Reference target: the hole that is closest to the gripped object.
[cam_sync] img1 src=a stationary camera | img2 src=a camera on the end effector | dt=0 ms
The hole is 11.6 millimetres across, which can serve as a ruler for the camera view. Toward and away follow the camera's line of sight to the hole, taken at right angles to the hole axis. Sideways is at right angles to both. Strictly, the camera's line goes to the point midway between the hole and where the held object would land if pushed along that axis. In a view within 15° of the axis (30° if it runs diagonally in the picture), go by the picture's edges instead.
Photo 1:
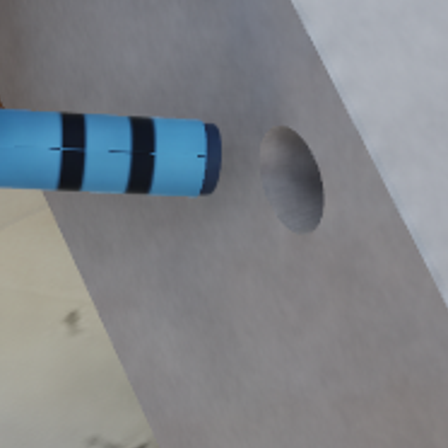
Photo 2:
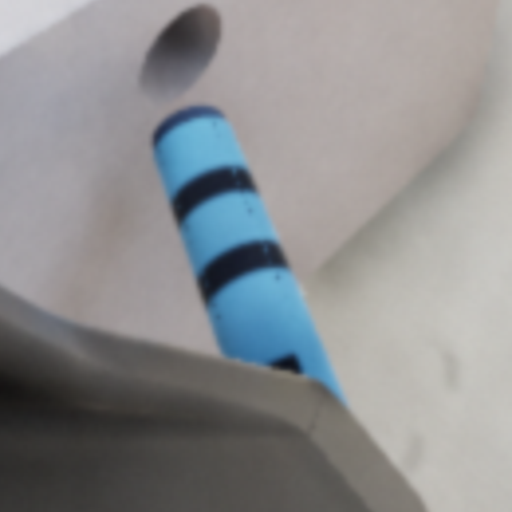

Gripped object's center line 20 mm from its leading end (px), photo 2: (267, 339)
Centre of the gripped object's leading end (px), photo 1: (215, 159)
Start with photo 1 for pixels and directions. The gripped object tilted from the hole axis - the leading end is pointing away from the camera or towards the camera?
Towards
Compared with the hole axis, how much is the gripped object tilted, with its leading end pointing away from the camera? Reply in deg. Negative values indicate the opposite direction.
-15.0
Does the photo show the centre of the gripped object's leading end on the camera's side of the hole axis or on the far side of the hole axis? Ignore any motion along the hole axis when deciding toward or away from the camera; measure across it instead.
Far side
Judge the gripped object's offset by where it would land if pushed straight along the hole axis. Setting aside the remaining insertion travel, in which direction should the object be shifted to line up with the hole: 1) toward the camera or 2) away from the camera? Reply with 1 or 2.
1
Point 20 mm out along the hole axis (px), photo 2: (334, 180)
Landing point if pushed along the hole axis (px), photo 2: (144, 89)
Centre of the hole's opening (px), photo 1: (290, 180)
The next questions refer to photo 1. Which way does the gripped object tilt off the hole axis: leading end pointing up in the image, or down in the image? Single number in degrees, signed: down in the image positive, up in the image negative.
20.2
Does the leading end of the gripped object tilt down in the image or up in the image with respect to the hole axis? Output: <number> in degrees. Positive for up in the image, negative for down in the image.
-20.2
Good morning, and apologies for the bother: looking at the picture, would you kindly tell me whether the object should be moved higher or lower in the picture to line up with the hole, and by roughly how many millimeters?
Lower, by 4 mm
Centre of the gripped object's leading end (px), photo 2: (187, 127)
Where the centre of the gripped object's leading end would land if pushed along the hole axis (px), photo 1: (264, 143)
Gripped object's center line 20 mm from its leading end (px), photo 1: (22, 149)
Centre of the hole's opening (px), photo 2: (181, 54)
